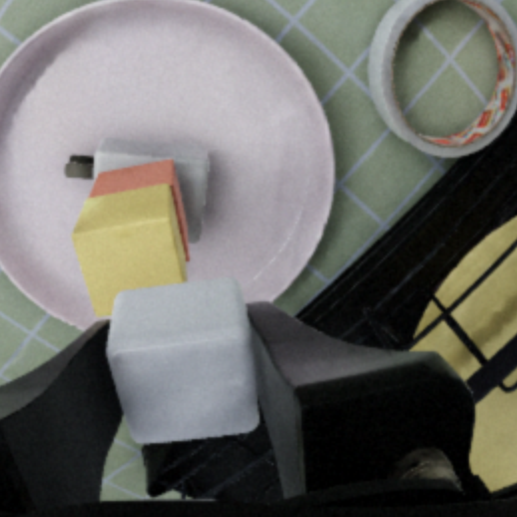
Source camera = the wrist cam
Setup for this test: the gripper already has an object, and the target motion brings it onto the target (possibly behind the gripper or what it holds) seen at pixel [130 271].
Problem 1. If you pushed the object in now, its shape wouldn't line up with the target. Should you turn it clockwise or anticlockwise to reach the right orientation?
Turn it anticlockwise.
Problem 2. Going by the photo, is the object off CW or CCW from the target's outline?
It's off 3.1° CW.
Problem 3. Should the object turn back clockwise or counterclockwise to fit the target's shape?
counterclockwise
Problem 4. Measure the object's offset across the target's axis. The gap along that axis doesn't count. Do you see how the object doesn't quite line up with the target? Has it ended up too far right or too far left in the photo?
It's ended up too far right.
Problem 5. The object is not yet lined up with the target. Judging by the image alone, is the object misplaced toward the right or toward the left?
Toward the right
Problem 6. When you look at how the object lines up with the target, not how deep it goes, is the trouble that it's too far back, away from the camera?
No
